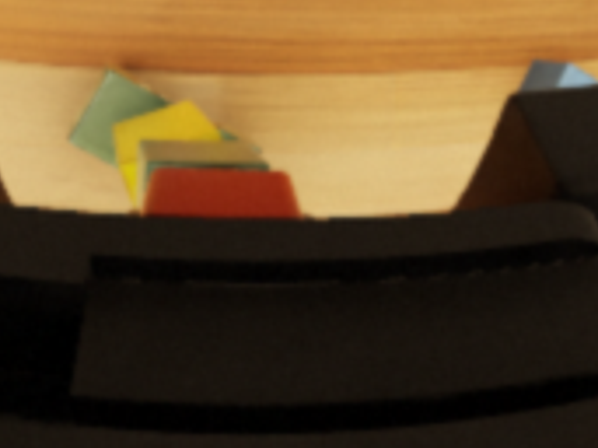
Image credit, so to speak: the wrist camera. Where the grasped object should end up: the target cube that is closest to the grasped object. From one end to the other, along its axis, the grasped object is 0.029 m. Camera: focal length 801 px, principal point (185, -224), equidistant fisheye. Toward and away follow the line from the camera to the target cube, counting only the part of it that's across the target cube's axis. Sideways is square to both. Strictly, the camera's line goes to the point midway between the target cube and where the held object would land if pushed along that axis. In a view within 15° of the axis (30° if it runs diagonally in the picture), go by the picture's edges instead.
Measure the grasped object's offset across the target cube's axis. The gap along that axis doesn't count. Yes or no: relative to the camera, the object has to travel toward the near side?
No

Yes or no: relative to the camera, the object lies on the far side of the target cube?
No

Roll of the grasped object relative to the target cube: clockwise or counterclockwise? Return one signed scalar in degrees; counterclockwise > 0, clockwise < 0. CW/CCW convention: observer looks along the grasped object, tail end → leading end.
1

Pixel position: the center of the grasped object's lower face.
(218, 231)

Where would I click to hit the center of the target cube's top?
(206, 221)

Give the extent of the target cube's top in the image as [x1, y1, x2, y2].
[139, 161, 271, 277]

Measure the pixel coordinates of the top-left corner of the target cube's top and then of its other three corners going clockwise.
(145, 161), (271, 162), (264, 277), (139, 277)

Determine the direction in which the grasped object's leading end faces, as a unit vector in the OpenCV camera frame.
[0.04, 0.18, 0.98]

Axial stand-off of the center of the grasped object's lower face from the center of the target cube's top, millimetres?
Can't tell exactly from this far: about 9 to 29 mm. A closer look would help.

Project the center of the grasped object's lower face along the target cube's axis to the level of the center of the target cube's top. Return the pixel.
(206, 209)
